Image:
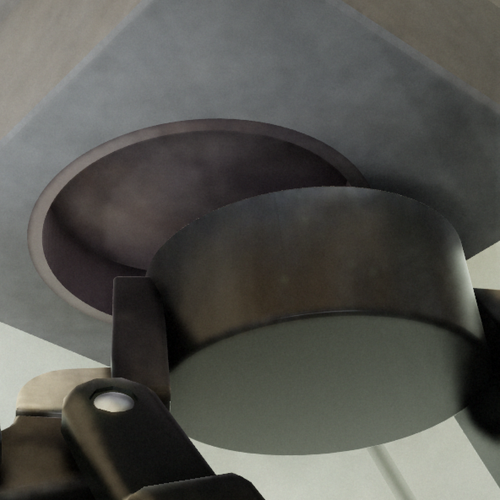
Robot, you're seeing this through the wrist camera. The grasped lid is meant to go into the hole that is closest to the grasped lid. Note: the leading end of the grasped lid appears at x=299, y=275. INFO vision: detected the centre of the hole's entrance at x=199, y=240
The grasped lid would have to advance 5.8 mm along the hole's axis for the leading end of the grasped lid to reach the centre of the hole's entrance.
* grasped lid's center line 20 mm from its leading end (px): x=319, y=394
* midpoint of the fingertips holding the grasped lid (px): x=301, y=334
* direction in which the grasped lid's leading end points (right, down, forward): [0.00, -0.75, 0.66]
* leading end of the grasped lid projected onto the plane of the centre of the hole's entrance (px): x=294, y=245
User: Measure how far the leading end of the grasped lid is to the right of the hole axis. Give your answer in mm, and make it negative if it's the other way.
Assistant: 15.1
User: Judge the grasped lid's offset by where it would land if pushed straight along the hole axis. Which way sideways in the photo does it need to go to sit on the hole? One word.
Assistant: left
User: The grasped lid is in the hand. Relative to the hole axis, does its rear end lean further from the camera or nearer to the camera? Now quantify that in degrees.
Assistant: further, 5.1 degrees
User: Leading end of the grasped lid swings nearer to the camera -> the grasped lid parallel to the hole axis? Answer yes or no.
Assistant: no
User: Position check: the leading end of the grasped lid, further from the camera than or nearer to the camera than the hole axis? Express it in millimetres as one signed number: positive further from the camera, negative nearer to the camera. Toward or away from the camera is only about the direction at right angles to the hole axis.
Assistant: 4.0
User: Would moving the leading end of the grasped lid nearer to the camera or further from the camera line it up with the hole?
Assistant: nearer
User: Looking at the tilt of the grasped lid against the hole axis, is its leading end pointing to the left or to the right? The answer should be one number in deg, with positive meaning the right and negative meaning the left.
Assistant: -0.6
